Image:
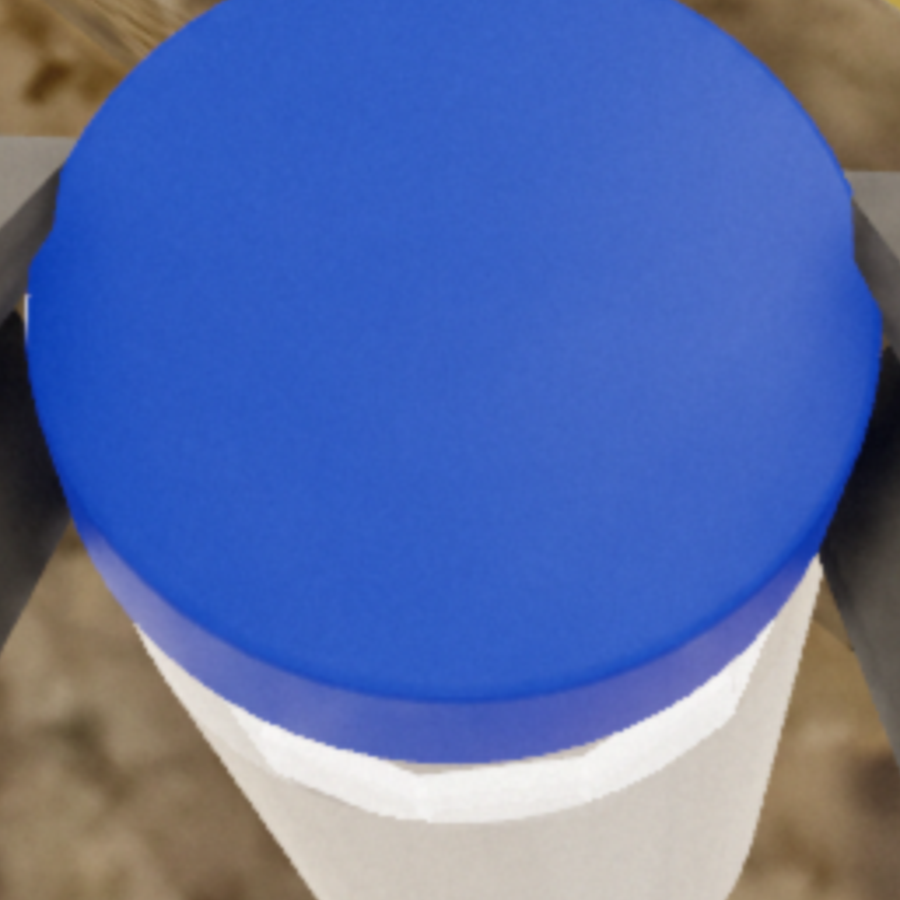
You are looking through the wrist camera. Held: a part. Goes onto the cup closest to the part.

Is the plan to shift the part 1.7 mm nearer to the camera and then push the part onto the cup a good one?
Not yet. Tilt the part's tail end 5 degrees to the left and 4 degrees further from the camera, pivoting on its lower end. Then make that move, and push it straight on.
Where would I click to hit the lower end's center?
(452, 383)
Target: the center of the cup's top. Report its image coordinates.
(471, 492)
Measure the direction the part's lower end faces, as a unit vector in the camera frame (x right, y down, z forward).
[-0.02, 0.34, 0.94]
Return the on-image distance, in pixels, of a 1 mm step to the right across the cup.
16.4
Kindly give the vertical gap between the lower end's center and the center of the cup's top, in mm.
10.4
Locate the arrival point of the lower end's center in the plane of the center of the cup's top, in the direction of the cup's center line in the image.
(467, 468)
